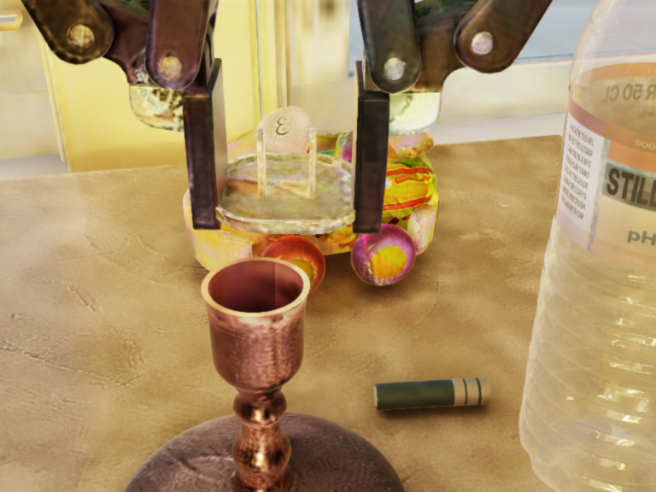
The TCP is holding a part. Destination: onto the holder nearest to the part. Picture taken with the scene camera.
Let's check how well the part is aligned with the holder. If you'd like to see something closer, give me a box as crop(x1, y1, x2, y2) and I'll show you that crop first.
crop(120, 40, 430, 350)
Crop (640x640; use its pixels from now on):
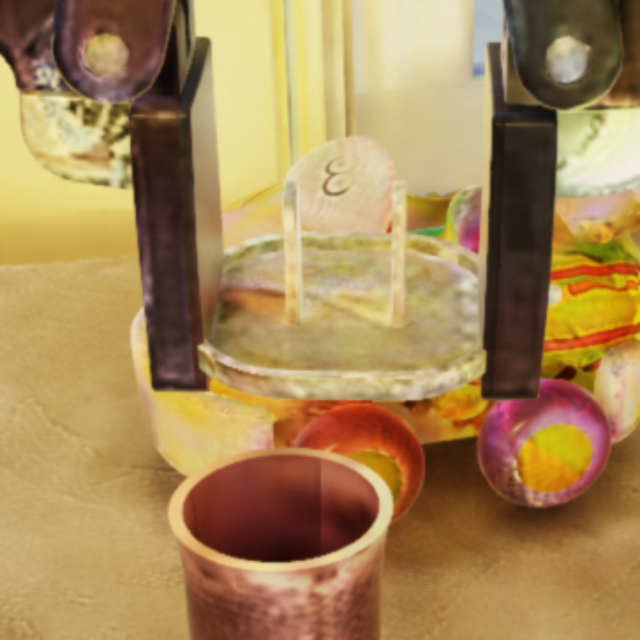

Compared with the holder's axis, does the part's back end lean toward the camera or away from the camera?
Toward

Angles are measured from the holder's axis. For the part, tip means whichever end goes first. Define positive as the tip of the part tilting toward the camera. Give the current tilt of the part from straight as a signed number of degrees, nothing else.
-4.7

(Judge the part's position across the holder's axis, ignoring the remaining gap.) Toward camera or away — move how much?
2.7 mm away from the camera.

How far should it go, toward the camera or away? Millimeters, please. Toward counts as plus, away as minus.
-2.7 mm

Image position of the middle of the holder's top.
(281, 505)

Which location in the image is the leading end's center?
(347, 323)

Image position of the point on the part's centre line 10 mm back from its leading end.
(345, 252)

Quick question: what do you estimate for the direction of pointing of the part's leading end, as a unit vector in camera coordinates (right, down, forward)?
[-0.01, 0.82, 0.58]

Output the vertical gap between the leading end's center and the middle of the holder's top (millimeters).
28.0 mm

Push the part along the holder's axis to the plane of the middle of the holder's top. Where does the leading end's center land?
(350, 514)

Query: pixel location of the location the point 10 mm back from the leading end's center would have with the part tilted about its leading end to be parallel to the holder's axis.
(345, 249)
